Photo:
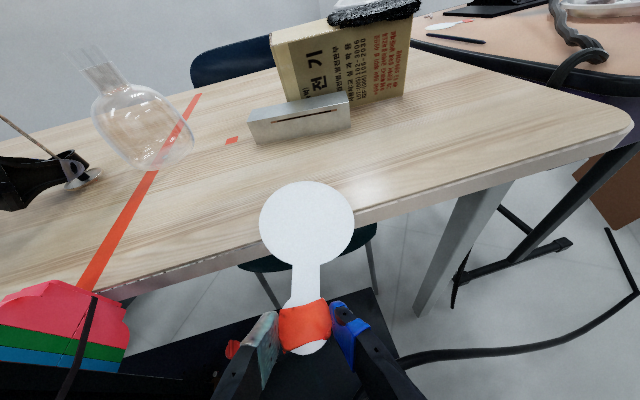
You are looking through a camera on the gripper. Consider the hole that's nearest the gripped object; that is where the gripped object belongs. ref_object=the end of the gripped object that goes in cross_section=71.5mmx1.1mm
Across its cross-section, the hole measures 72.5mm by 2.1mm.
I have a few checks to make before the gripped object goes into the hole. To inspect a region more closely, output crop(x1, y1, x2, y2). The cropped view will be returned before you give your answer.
crop(170, 50, 520, 400)
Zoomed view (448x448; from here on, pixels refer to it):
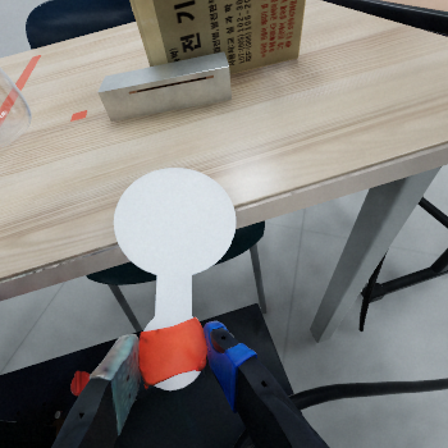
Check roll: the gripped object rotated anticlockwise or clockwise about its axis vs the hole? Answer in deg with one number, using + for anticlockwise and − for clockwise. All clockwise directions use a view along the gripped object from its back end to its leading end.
-13
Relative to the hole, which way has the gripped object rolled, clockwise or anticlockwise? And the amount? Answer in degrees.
clockwise, 13°
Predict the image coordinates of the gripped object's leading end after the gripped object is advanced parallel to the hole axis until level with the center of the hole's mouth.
(178, 83)
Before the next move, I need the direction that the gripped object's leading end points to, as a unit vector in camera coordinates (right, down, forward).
[-0.01, -0.84, 0.54]
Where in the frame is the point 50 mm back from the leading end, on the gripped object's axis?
(175, 238)
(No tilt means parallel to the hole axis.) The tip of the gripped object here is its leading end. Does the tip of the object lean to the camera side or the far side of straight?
It leans to the camera side, by 12°.
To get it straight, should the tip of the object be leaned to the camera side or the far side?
Lean it 12° to the far side.
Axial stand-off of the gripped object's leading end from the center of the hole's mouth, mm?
Can't tell exactly from this far: probably 105 to 135 mm. A closer look would help.
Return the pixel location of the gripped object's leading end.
(176, 168)
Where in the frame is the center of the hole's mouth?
(170, 84)
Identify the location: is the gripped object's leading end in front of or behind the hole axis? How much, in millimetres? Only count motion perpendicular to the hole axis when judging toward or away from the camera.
in front, 2.1 mm
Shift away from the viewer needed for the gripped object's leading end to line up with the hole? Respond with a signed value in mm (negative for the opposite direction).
2.1
